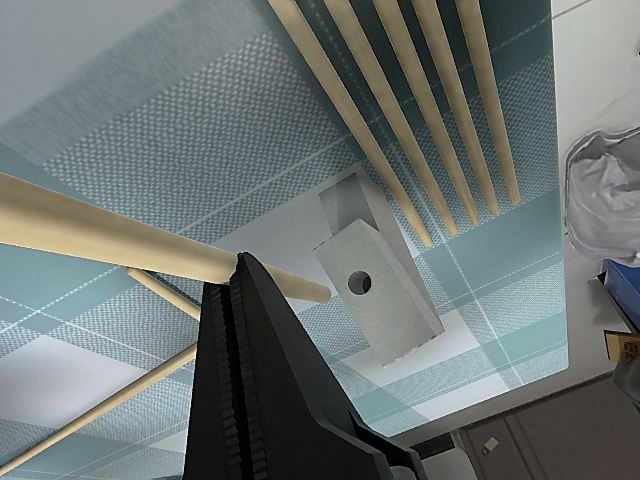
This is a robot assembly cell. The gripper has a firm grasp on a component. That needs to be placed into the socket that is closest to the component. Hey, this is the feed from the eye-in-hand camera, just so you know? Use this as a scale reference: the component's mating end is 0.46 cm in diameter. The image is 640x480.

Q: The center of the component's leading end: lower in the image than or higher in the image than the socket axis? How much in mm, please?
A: lower, 3.5 mm
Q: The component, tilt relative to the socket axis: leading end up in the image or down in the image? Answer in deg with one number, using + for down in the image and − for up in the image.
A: 4
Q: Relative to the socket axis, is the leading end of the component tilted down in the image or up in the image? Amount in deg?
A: down, 4°
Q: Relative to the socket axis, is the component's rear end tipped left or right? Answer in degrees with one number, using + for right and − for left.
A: -1
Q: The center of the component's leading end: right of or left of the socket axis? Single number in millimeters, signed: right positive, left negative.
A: -4.4
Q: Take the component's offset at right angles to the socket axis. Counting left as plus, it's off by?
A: 4.4 mm
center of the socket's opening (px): (359, 282)
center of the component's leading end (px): (324, 294)
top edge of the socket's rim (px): (359, 270)
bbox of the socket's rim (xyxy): [347, 270, 371, 295]
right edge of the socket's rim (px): (371, 282)
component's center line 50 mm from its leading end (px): (207, 263)
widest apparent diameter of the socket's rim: 24 px
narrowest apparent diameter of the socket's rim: 23 px
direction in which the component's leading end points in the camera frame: [0.34, 0.19, 0.92]
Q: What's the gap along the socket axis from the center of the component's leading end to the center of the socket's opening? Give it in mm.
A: Unclear when looking along the axis: roughly 5 to 19 mm. A side view would help.
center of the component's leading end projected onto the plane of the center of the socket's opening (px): (343, 296)
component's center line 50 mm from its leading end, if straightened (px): (213, 285)
